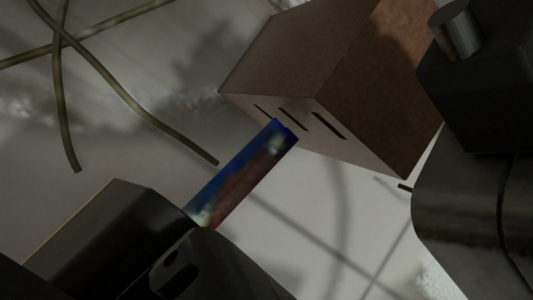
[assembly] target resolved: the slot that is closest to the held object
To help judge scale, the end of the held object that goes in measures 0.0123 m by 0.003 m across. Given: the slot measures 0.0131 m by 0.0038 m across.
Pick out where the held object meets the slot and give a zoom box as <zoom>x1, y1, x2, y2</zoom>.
<zoom>130, 90, 330, 290</zoom>
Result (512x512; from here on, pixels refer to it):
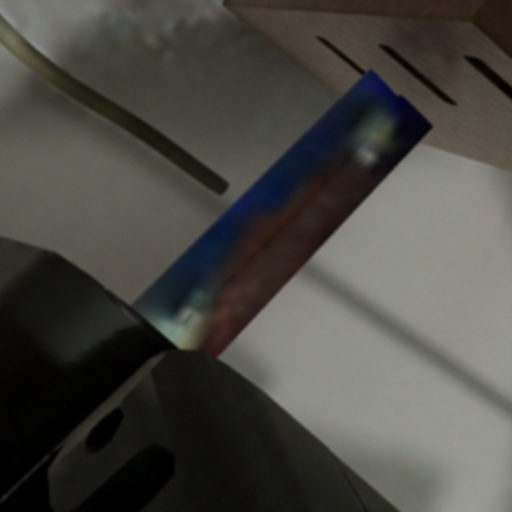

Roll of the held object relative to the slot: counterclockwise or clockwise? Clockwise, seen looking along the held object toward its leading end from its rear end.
counterclockwise

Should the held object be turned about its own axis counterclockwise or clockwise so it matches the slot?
clockwise

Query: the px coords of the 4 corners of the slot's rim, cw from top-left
[375, 43], [388, 45], [461, 107], [446, 103]

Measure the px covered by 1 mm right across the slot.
8.0

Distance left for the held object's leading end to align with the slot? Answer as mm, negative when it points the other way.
0

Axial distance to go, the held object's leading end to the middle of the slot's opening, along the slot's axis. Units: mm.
3 mm

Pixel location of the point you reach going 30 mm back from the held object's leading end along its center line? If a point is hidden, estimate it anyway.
[237, 267]

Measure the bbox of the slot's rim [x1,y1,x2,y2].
[375, 43, 461, 107]

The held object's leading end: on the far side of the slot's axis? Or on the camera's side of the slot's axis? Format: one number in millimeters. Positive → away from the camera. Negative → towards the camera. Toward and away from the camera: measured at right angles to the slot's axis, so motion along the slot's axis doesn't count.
2

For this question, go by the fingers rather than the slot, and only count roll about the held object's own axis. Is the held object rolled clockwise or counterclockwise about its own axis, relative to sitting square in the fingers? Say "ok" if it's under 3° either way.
counterclockwise

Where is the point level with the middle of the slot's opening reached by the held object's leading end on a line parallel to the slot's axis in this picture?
[416, 77]

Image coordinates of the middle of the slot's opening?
[418, 75]

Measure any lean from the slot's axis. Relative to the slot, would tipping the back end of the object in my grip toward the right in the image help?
Yes

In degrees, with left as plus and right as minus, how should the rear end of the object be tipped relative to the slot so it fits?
-10°

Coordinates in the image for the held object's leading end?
[403, 96]

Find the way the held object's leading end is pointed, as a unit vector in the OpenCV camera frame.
[0.69, -0.72, 0.08]
